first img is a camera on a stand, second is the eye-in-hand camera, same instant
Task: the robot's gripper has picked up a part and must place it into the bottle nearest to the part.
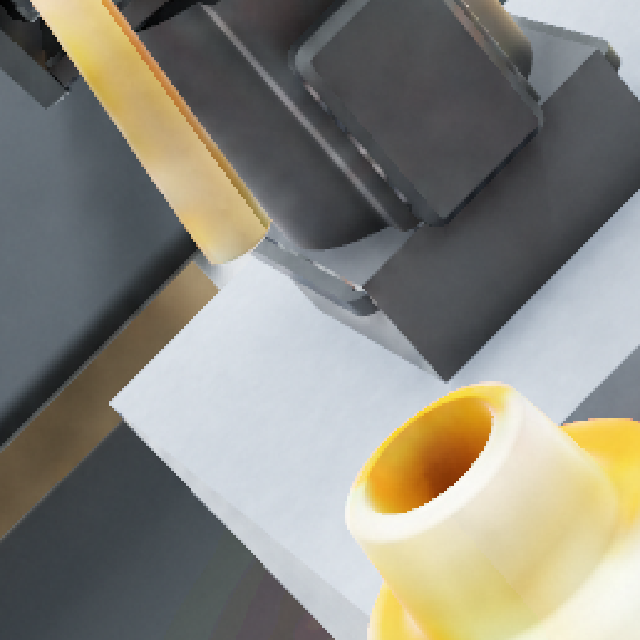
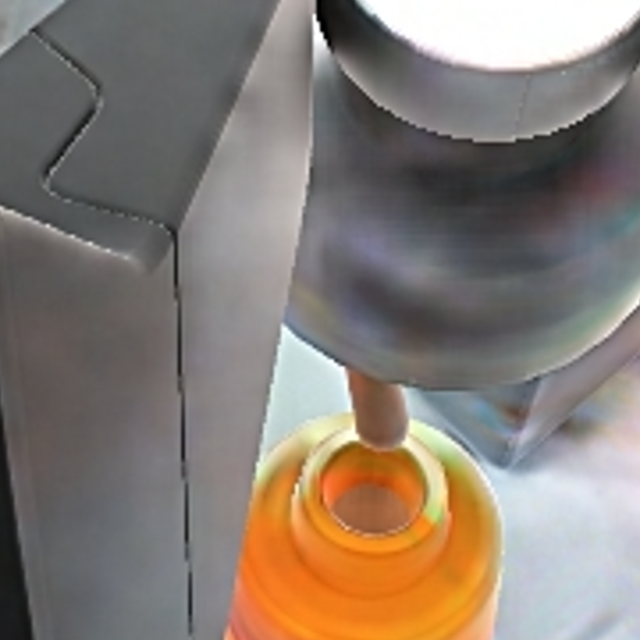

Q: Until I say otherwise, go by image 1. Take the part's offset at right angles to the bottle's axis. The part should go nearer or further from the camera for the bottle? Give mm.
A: Nearer, 2.6 mm.
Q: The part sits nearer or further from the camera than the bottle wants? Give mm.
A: Further, 2.6 mm.
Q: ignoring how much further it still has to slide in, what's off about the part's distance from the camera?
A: it's too far
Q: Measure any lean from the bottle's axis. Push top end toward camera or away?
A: toward
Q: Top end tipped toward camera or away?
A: away
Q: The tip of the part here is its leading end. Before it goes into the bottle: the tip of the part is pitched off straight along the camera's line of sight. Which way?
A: Toward the lens
